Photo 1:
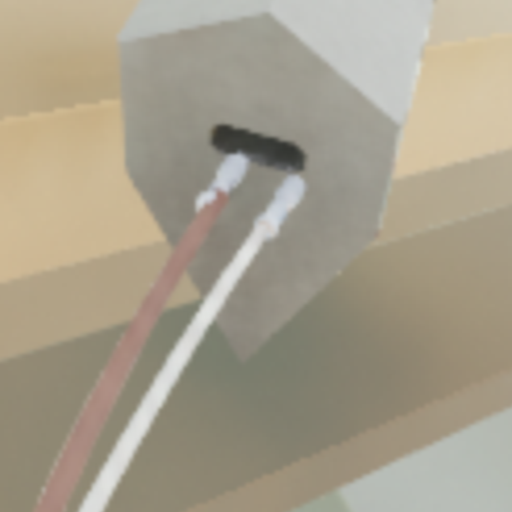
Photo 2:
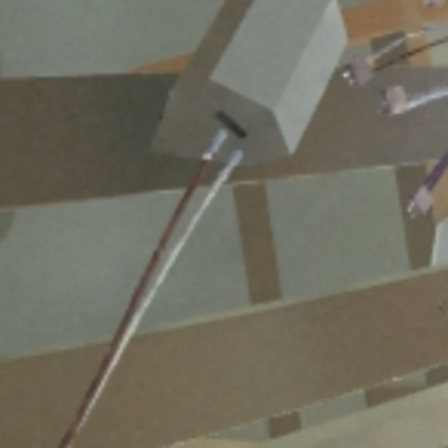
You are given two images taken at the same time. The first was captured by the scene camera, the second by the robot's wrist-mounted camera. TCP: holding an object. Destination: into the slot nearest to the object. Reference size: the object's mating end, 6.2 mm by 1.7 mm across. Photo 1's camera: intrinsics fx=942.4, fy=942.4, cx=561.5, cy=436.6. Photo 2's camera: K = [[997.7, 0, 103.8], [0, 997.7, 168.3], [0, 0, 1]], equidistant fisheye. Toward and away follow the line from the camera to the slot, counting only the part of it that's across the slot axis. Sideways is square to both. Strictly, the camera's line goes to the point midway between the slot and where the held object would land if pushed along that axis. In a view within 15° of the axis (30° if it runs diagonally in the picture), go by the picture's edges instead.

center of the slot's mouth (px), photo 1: (258, 149)
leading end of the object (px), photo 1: (269, 170)
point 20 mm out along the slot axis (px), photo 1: (188, 325)
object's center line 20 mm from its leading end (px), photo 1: (177, 325)
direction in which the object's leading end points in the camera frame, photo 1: [0.07, -0.70, 0.71]
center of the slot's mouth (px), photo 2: (230, 124)
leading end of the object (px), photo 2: (231, 140)
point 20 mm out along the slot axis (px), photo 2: (181, 212)
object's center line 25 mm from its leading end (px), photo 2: (172, 245)
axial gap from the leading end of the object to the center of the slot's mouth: 3 mm
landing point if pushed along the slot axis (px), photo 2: (237, 129)
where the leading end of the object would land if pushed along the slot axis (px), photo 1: (277, 148)
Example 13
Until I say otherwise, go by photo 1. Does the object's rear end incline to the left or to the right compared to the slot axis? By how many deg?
5 degrees left
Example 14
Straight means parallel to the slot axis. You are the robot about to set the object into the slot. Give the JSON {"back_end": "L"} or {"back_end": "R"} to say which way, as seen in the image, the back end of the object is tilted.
{"back_end": "L"}
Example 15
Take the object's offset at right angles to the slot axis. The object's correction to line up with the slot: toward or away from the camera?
Away
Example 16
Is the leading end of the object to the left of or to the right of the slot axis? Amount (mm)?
1 mm right
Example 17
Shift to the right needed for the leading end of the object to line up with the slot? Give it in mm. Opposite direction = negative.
-1
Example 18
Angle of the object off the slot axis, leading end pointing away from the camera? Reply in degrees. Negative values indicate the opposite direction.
6
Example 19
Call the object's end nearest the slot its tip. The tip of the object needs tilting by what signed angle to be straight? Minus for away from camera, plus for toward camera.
+6°
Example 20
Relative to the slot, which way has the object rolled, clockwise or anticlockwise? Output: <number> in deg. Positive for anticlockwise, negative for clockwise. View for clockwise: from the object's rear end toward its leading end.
-1
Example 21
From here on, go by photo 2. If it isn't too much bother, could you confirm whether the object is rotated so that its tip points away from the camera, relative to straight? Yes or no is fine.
Yes
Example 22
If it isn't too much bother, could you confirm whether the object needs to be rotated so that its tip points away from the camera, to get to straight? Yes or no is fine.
No
